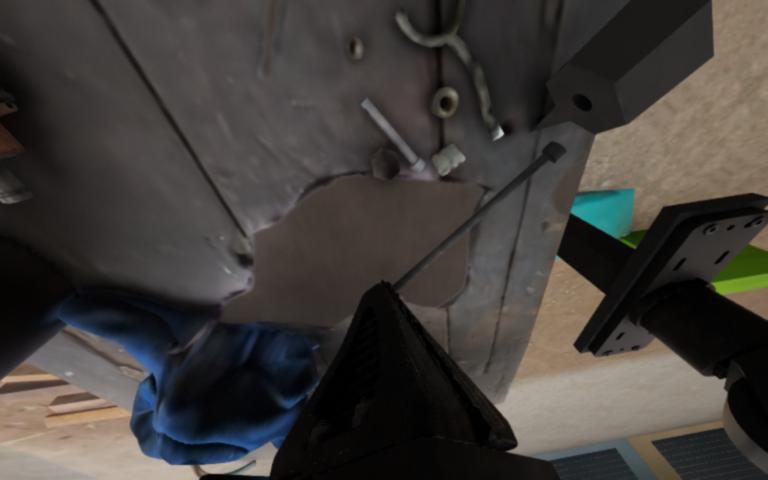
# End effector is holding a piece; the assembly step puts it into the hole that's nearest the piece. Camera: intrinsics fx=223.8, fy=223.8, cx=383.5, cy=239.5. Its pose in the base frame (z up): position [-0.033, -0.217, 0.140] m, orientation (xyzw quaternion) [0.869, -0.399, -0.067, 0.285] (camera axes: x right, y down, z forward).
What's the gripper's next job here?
Shift the piece 7.0 mm up in the image and 3.0 mm farther from the camera. Then push it straight in.

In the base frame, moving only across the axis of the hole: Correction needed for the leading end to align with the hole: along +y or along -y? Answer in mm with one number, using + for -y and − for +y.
-3.7

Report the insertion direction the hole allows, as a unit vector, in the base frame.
[1.00, 0.00, 0.00]

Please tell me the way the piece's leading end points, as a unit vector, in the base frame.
[1.00, 0.01, -0.04]

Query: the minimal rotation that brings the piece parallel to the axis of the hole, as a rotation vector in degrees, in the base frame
[0, -2, 0]

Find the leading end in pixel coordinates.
[558, 146]

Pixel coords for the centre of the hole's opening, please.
[581, 102]

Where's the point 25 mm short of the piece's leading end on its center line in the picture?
[505, 193]

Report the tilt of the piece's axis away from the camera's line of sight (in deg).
69

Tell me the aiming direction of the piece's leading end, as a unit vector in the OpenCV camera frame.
[0.67, -0.68, -0.32]

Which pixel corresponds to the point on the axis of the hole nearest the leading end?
[542, 137]

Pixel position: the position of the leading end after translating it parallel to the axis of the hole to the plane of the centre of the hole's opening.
[600, 111]
